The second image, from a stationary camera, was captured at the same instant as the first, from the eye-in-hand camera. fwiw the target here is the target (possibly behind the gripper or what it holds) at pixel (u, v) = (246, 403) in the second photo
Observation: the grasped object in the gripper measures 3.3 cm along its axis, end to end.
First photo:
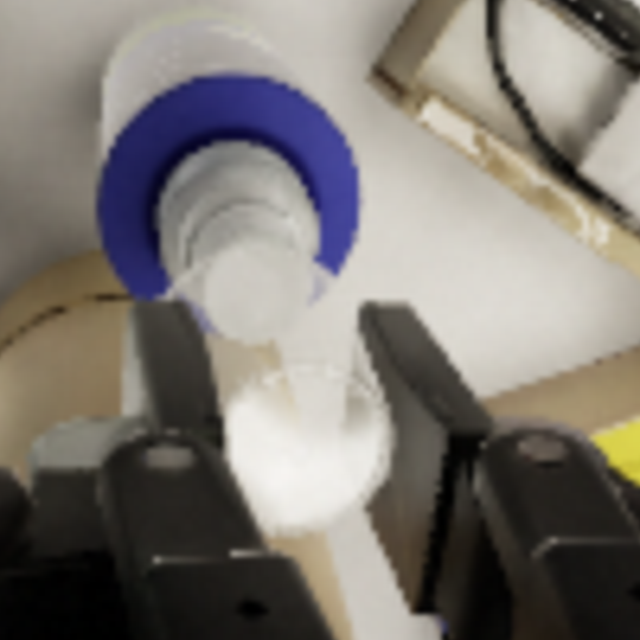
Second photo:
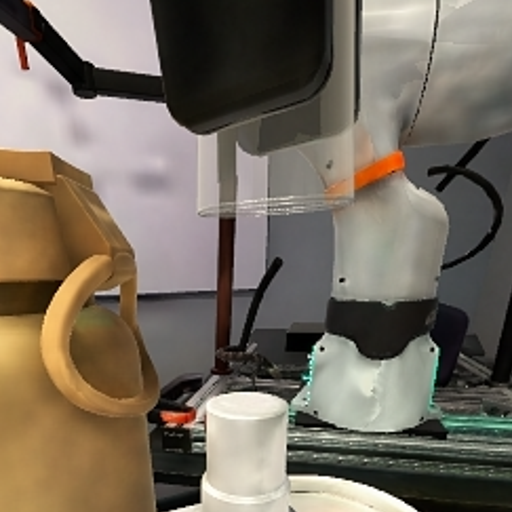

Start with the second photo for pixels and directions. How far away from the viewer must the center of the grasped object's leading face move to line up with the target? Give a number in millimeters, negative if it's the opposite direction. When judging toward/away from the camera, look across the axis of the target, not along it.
-3
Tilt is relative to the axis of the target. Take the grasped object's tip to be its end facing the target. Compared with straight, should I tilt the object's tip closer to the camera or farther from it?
Closer to the camera.
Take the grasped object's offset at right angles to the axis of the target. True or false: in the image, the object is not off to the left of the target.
True
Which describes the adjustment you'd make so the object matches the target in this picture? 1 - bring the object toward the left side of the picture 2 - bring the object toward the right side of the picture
1
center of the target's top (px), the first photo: x=256, y=290
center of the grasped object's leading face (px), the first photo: x=251, y=345
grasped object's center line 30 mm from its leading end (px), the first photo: x=295, y=440
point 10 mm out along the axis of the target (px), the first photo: x=262, y=310
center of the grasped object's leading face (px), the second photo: x=273, y=211
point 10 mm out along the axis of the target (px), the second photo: x=247, y=355
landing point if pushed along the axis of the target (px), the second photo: x=267, y=399
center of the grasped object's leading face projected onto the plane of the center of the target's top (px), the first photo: x=231, y=269
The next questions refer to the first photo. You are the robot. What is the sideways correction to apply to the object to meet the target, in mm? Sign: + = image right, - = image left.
+3 mm
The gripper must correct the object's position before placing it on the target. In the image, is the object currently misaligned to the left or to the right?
To the left
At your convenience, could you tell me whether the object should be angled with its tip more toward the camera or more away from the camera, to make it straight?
Away
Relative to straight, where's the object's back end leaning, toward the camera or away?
It's leaning away from the camera.
